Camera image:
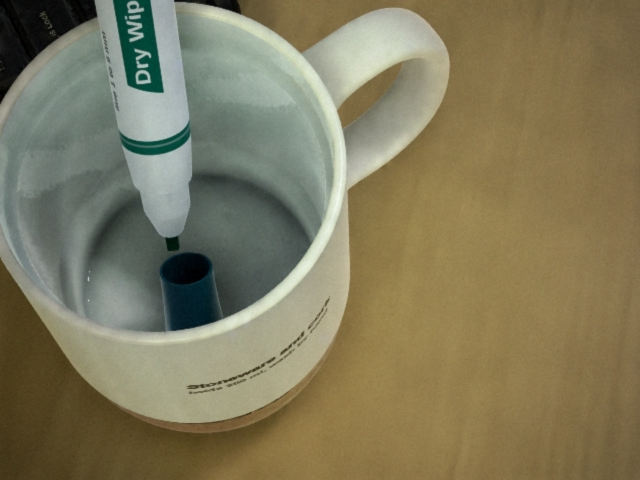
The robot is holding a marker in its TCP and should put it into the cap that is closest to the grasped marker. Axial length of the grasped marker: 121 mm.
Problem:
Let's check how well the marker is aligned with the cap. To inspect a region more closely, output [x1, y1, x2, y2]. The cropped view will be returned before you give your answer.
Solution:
[30, 180, 270, 420]
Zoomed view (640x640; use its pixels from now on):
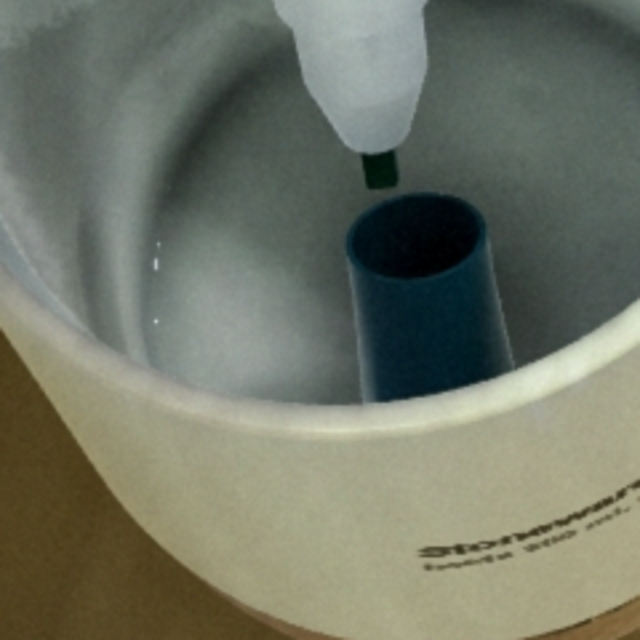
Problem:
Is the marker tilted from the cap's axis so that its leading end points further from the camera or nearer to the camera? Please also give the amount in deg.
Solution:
0 degrees
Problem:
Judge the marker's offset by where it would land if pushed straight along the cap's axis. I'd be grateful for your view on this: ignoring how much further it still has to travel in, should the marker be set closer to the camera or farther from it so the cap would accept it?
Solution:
farther
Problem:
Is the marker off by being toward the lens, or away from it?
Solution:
Toward the lens, 7 mm.
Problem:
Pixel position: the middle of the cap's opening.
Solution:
[416, 237]
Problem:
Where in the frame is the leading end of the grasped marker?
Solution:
[385, 188]
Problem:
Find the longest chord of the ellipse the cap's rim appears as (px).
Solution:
128
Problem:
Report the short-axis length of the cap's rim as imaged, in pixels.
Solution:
80
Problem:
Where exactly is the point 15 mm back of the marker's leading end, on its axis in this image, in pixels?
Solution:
[366, 67]
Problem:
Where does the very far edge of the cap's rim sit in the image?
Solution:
[409, 197]
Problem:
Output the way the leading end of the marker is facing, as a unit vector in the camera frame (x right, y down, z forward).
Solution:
[0.07, 0.78, 0.62]
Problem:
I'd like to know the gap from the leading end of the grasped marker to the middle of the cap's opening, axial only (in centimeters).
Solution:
1.2
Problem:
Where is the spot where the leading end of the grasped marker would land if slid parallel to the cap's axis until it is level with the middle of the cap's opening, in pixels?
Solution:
[400, 283]
